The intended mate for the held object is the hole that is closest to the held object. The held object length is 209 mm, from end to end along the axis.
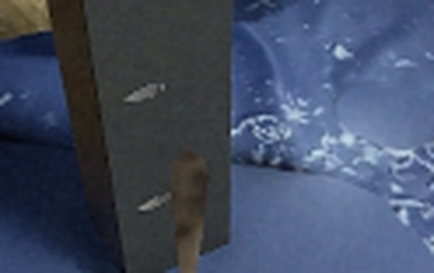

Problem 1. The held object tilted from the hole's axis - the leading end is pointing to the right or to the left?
right
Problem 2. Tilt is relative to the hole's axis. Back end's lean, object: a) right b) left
b
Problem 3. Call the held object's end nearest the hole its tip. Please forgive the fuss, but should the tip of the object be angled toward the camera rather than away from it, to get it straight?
Yes
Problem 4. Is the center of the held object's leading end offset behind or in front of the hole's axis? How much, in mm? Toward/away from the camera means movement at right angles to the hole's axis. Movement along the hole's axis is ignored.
in front, 7 mm
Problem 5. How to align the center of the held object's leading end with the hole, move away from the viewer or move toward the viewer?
away
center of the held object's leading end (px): (189, 149)
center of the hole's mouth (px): (145, 92)
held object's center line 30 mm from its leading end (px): (189, 244)
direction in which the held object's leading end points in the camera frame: [-0.03, -0.73, 0.68]
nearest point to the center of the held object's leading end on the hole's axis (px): (192, 165)
